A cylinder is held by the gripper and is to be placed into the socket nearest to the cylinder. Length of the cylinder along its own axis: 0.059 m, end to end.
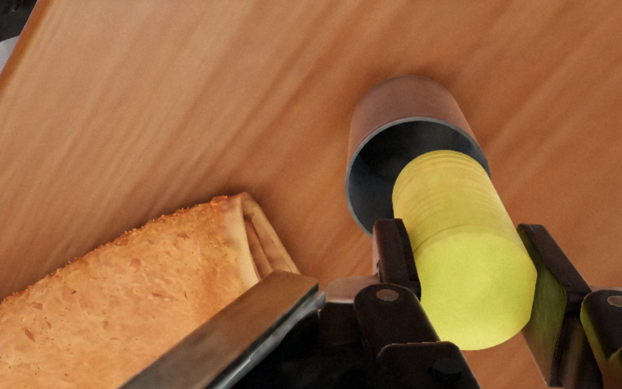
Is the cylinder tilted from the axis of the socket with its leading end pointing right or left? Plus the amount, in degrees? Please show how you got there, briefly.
Leading end at (441, 196)
50 mm back along its center line: (465, 274)
If it were straight, that would be at (463, 276)
The difference has a component of 2.1 px right
At about 4.38 px/mm, that's 2.1 / 4.38 = 0.5 mm
Its rear end leans asin(0.5 / 50) = 1° that way, so its leading end points left
Final answer: left, 1°

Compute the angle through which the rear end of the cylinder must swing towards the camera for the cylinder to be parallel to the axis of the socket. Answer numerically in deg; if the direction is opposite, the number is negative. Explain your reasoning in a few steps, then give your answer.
If it were straight, the cylinder would be seen about 23° from end-on
It's seen about 22° from end-on
Its rear end leans 23 - 22 = 1° towards the camera, so its leading end points away from the camera
Final answer: -1

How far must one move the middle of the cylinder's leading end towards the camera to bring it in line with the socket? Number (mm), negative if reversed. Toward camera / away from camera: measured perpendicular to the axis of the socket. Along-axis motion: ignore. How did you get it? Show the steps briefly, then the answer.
Leading end at (441, 196), socket at (417, 187)
Gap along the axis ≈ 1.6 mm
Pushed straight in, it lands at (441, 194)
Its miss has a component of 12.5 px away from the camera
Scale that way ≈ 3.08 px/mm
Offset = 12.5 / 3.08 = 4.1 mm
Final answer: +4.1
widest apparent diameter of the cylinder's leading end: 100 px
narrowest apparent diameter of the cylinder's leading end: 91 px
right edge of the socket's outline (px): (486, 171)
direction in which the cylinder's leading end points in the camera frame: [0.07, -0.36, 0.93]
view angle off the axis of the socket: 21°
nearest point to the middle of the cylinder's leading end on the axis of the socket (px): (417, 189)
